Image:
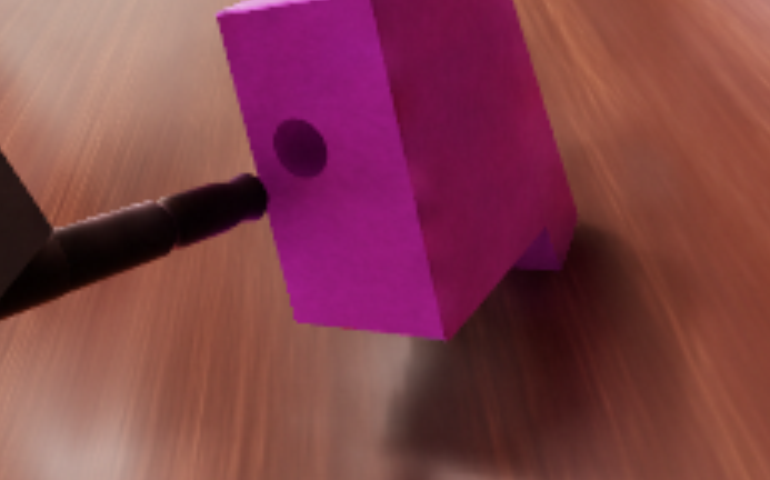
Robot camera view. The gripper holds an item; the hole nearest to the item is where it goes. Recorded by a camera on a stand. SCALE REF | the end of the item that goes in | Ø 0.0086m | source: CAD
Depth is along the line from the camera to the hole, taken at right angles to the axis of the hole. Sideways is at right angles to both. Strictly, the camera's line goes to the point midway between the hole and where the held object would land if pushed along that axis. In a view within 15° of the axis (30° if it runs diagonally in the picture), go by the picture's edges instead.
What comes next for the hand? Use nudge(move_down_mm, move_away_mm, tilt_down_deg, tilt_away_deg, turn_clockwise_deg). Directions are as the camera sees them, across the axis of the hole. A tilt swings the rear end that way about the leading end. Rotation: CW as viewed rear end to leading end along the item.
nudge(-2.1, -11.5, 9, 5, 0)
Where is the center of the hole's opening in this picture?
(299,148)
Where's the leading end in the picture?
(251,196)
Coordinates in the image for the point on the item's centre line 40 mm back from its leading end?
(71,257)
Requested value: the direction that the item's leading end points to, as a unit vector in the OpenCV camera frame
[0.64, -0.16, 0.75]
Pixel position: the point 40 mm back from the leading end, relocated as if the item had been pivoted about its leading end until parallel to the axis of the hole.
(81,310)
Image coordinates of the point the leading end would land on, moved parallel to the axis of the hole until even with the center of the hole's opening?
(263,188)
